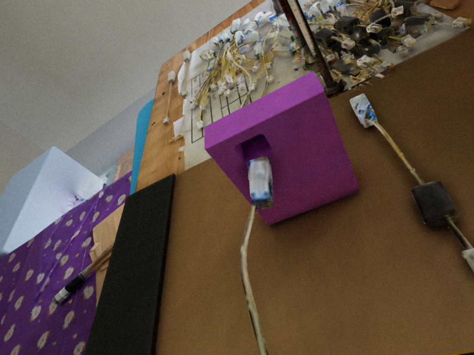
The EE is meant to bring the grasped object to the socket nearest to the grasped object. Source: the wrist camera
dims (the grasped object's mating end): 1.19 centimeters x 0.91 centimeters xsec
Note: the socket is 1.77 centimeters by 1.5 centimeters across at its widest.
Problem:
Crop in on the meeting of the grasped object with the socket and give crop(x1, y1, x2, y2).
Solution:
crop(190, 100, 300, 210)
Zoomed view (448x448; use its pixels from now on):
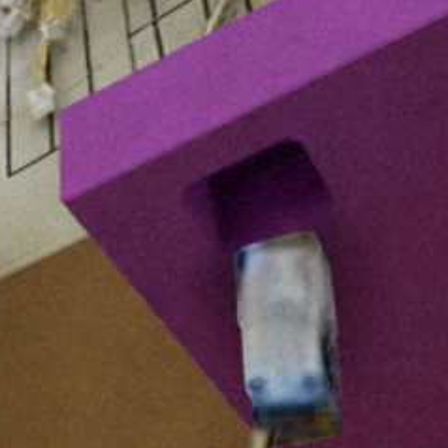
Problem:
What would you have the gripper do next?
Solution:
Swing the grasped object's tail end 3 deg right and 3 deg toward the camera, pivoting on its leading end. Twist it 7 deg counterclockwise, as seen from its tail end. Move the grasped object 9.5 mm toward the camera. Then slide it straight in.
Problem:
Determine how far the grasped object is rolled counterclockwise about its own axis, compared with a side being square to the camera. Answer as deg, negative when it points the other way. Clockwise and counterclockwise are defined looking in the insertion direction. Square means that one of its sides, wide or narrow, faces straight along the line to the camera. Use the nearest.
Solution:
12
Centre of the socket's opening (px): (259, 200)
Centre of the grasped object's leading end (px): (281, 256)
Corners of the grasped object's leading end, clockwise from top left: (231, 247), (312, 223), (330, 265), (252, 288)
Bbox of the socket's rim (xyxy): [174, 133, 341, 262]
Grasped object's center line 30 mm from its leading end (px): (304, 432)
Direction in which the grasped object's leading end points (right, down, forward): [-0.04, -0.75, 0.66]
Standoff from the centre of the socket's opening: 1.3 mm
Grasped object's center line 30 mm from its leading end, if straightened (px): (315, 422)
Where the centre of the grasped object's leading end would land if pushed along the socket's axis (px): (280, 250)
